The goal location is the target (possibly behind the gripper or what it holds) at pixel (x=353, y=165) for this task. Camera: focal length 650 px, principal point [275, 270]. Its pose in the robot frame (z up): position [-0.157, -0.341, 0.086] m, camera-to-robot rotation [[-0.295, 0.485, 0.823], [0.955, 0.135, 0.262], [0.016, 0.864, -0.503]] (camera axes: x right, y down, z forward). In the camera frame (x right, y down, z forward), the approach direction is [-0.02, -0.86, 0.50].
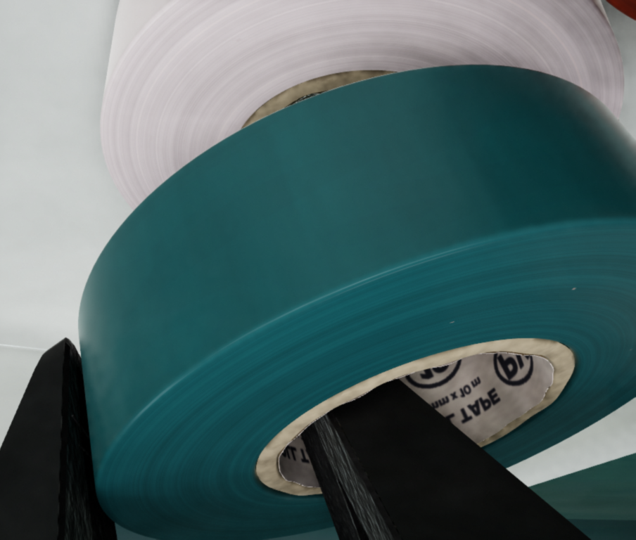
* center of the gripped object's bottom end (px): [360, 295]
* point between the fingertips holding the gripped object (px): [181, 367]
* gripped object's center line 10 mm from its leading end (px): [388, 361]
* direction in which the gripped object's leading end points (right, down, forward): [-0.26, -0.78, 0.56]
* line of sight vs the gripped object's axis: 60.4 degrees
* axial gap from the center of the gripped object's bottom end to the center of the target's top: 25 mm
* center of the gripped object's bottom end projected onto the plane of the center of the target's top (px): [346, 149]
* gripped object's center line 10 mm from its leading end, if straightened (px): [367, 367]
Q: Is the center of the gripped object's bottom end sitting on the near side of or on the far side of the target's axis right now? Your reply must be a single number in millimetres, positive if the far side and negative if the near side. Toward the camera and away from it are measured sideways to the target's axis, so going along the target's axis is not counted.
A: -4
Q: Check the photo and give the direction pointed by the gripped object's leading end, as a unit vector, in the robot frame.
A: [0.16, -0.21, -0.96]
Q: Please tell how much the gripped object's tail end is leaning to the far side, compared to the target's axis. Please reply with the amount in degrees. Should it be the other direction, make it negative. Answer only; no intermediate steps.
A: -3.1
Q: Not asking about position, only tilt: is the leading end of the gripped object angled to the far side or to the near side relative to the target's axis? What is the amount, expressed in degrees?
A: 3.1 degrees to the far side
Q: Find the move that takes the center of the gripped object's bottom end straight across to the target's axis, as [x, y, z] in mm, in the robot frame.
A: [3.2, 2.4, 0.0]
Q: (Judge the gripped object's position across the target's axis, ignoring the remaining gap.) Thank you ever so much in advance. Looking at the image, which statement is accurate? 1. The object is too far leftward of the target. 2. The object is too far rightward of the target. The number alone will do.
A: 1
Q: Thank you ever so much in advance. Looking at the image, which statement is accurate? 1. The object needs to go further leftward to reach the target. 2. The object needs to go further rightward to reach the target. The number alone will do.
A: 2
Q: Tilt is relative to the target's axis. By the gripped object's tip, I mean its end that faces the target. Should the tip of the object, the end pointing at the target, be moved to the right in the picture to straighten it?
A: Yes
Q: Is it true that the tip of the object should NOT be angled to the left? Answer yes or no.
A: yes
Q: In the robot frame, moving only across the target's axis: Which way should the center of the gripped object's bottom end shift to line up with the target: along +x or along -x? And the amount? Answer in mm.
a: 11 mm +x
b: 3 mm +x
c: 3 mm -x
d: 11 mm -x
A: b
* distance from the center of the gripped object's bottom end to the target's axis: 4 mm
